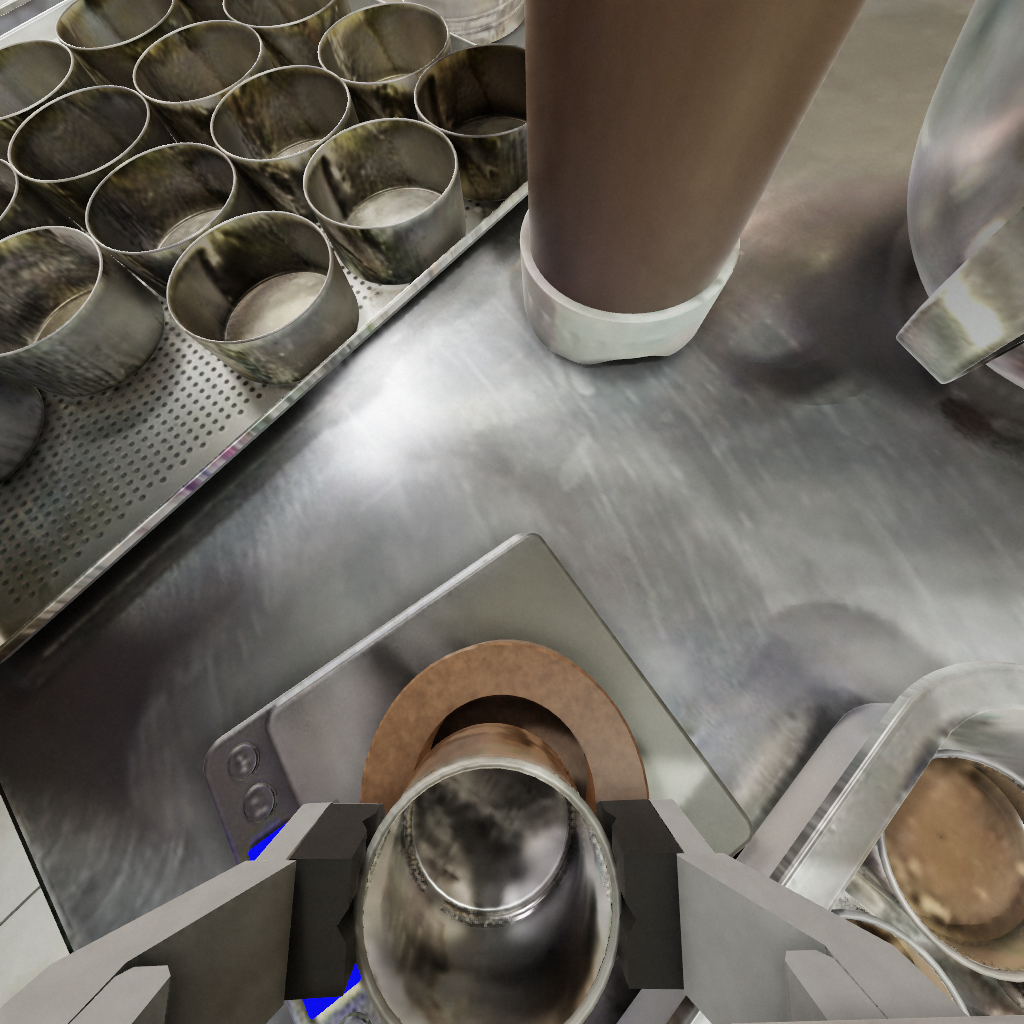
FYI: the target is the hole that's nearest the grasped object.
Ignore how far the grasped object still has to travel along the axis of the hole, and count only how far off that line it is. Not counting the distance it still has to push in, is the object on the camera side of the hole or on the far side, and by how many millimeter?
On the far side, 2.8 mm.
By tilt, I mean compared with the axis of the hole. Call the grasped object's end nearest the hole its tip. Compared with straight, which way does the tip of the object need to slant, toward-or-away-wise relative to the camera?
Away from the camera
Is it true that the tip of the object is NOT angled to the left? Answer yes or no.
no
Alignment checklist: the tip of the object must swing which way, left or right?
right
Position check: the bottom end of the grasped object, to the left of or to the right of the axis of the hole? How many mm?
1.5 mm left
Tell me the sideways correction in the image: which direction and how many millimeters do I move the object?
Right, 1.5 mm
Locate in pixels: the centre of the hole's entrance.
(501, 796)
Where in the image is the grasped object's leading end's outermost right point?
(576, 836)
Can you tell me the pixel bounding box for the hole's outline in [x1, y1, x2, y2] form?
[410, 694, 595, 912]
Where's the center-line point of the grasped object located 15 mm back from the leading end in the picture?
(489, 866)
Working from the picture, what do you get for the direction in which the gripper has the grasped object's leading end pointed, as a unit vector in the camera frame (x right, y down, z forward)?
[-0.04, 0.18, 0.98]
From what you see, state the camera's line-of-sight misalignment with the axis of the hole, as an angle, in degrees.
21
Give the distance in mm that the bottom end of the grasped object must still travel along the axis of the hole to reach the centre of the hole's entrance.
3.4 mm
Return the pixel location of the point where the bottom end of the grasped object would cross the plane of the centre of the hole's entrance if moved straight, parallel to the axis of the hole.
(492, 808)
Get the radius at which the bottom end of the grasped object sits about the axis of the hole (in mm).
3.2
